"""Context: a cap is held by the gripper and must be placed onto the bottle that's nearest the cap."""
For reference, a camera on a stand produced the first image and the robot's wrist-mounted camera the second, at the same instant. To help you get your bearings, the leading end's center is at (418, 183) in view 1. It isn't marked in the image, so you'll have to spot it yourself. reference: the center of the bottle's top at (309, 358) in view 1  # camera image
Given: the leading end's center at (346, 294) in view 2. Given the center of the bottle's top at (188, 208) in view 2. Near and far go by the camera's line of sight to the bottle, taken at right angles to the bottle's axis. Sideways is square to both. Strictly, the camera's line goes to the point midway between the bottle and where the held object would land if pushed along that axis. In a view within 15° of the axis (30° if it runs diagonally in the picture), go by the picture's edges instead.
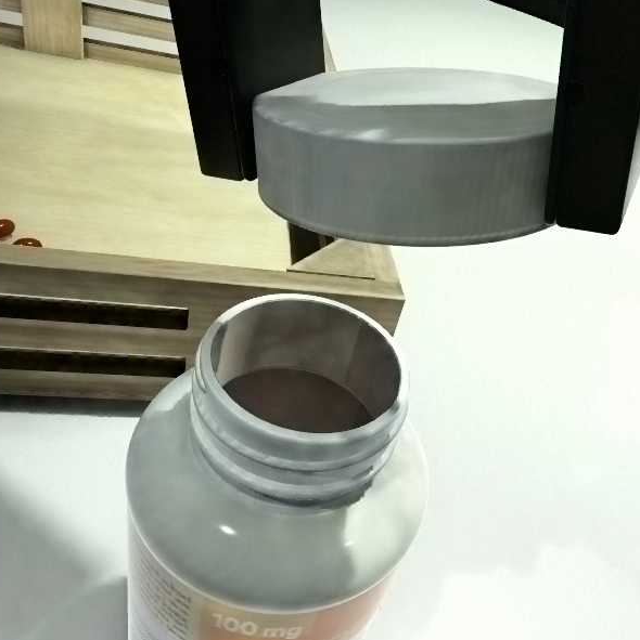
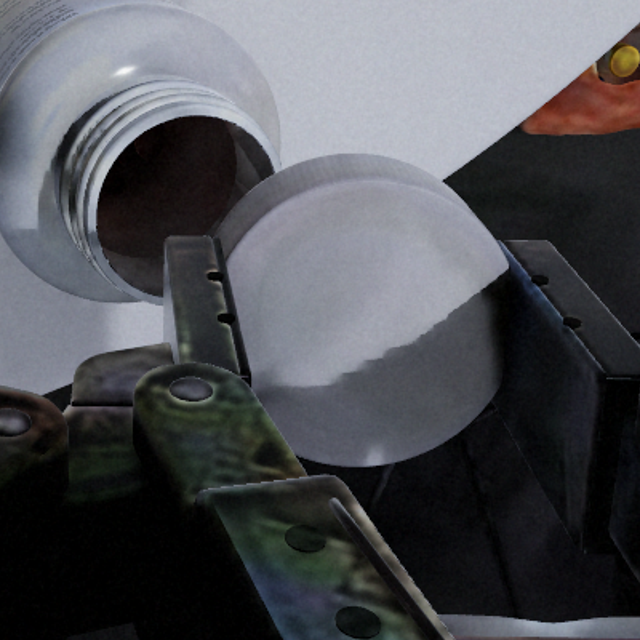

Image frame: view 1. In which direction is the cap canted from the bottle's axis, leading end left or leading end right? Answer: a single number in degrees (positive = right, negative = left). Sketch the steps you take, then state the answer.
Leading end at (418, 183)
10 mm back along its center line: (421, 101)
If it were straight, that would be at (442, 108)
The difference has a component of 21.3 px left
At about 8.48 px/mm, that's 21.3 / 8.48 = 2.5 mm
Its back end leans asin(2.5 / 10) = 14° that way, so its leading end points right
Answer: +14

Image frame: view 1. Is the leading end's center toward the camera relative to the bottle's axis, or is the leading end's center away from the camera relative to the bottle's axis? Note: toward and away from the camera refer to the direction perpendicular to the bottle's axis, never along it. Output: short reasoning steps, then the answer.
View 1: leading end at (418, 183), bottle at (309, 358)
View 2: leading end at (346, 294), bottle at (188, 208)
Let g be the gap along the axis, d the offset away from view 1's camera, and s the offset to the right in view 1
s ≈ 8.4 mm
In view 1 it looks 24.7 mm out along the axis: 0.73 g + 0.68 d - 0.04 s = 24.7
In view 2 it looks 23.2 mm out along the axis: 0.49 g - 0.79 d + 0.37 s = 23.2
Solving: g = 36.8 mm, d = -2.6 mm
Answer: Toward

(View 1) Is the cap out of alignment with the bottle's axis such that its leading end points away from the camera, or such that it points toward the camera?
Toward
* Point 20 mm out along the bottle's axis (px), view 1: (332, 259)
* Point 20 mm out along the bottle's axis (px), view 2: (237, 255)
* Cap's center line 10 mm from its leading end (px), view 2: (362, 325)
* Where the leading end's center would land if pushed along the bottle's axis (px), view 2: (239, 202)
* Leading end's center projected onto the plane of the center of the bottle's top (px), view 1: (356, 383)

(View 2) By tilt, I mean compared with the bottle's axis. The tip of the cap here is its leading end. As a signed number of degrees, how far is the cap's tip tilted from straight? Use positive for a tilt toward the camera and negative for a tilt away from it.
-13°
